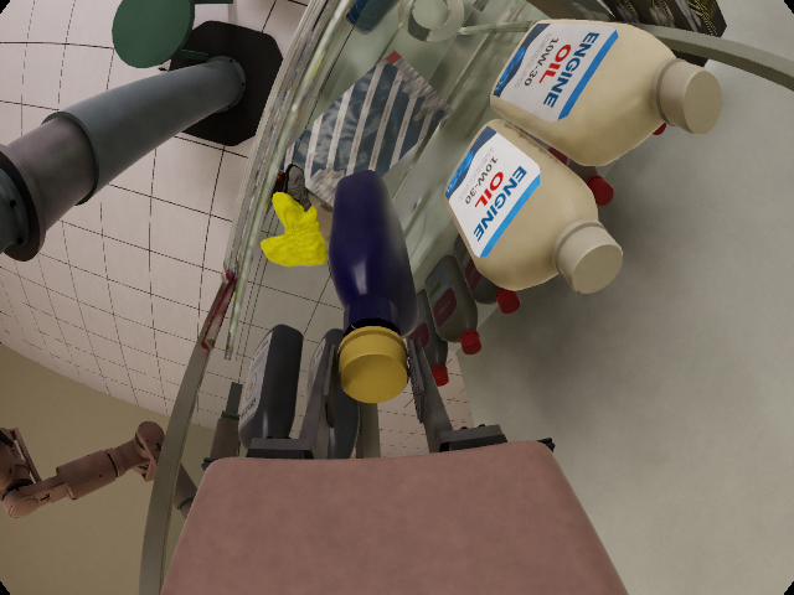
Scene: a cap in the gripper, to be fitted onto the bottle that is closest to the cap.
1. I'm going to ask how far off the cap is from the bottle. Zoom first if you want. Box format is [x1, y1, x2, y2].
[300, 290, 430, 420]
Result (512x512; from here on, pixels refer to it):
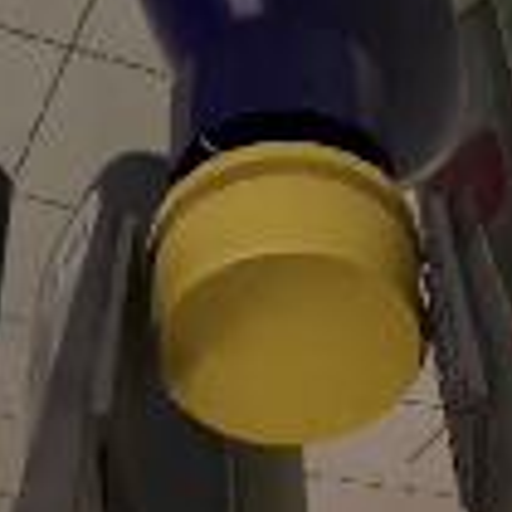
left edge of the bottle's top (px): (169, 193)
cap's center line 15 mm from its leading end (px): (288, 313)
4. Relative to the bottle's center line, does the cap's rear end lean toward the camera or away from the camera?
toward
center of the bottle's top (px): (282, 187)
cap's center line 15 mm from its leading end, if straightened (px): (289, 329)
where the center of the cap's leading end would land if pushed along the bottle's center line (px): (281, 188)
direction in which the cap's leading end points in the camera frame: [-0.09, -0.47, 0.88]
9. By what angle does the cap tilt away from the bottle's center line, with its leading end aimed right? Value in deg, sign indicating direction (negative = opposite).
0
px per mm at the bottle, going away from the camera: 3.7
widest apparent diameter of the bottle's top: 225 px
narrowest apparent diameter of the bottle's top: 146 px
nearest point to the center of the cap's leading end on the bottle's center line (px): (286, 255)
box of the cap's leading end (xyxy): [148, 141, 421, 356]
